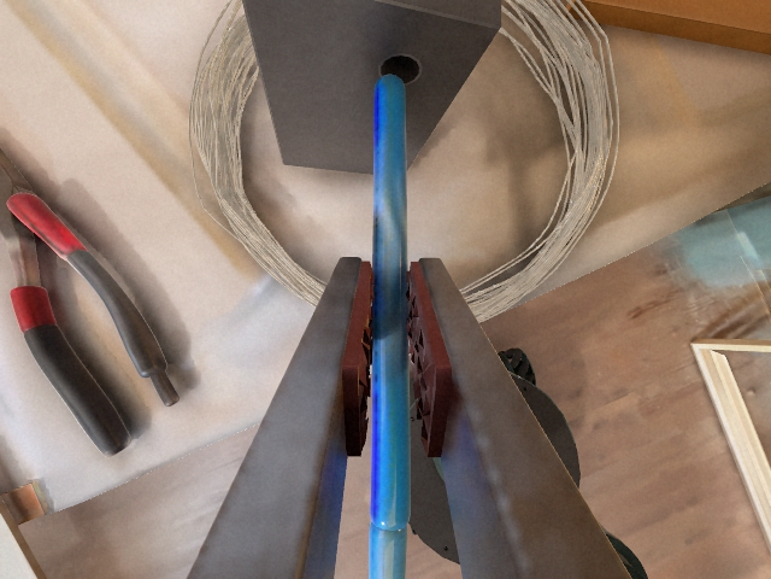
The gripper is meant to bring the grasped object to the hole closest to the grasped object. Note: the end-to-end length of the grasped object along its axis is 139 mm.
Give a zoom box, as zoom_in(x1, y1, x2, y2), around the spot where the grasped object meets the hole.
zoom_in(300, 0, 490, 190)
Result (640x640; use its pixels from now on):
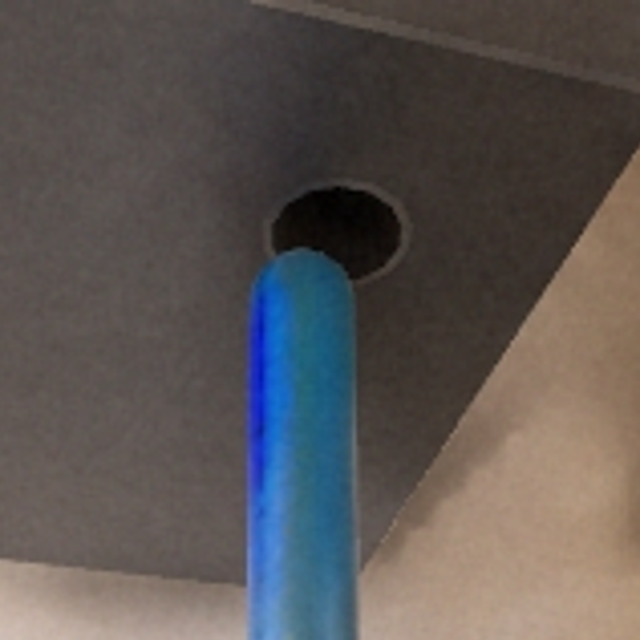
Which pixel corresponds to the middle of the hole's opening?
[336, 237]
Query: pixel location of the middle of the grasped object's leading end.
[302, 278]
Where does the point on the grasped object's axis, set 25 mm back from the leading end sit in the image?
[301, 532]
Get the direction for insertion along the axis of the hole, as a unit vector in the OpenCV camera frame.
[0.02, -1.00, 0.06]
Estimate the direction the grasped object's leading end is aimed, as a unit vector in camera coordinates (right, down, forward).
[0.01, -0.98, 0.21]
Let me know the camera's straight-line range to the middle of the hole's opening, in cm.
11.0 cm
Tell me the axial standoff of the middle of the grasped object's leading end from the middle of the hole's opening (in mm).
3.4 mm
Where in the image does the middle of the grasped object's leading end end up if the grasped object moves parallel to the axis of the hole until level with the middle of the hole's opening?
[302, 240]
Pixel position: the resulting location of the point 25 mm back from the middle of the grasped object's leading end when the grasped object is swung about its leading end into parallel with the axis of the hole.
[298, 556]
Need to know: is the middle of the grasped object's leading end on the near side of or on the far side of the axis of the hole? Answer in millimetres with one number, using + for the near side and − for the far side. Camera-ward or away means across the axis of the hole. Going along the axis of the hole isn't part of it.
-0.3
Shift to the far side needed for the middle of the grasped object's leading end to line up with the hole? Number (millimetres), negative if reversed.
-0.3
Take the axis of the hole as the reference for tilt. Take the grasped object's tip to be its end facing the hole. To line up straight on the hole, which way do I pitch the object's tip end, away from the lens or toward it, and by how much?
Toward the lens, 8°
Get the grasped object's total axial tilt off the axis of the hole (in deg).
8°
